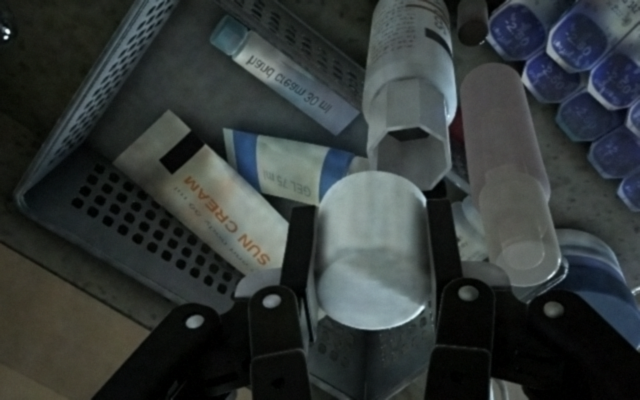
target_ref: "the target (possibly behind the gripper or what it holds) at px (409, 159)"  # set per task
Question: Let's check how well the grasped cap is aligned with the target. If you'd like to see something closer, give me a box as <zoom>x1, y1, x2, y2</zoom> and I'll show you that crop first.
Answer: <zoom>230, 110, 490, 370</zoom>
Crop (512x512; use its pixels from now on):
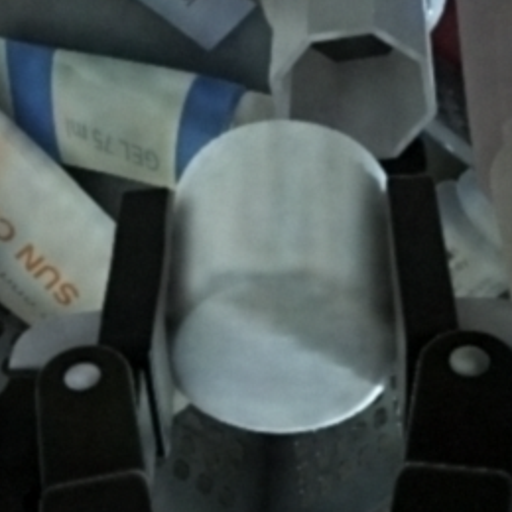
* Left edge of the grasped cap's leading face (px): x=176, y=201
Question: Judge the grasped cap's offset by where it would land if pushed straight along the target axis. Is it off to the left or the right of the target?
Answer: left
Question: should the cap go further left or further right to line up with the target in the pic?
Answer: further right
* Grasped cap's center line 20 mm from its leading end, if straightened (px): x=278, y=286
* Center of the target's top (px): x=352, y=97
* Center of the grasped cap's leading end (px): x=283, y=203
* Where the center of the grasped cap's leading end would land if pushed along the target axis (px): x=289, y=111
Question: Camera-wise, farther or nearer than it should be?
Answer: Farther
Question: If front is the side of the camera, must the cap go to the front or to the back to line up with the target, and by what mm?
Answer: To the front, 3 mm.
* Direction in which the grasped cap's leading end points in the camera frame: [0.08, -0.60, 0.79]
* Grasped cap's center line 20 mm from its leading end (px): x=281, y=288
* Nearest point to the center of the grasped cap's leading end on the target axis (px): x=353, y=190
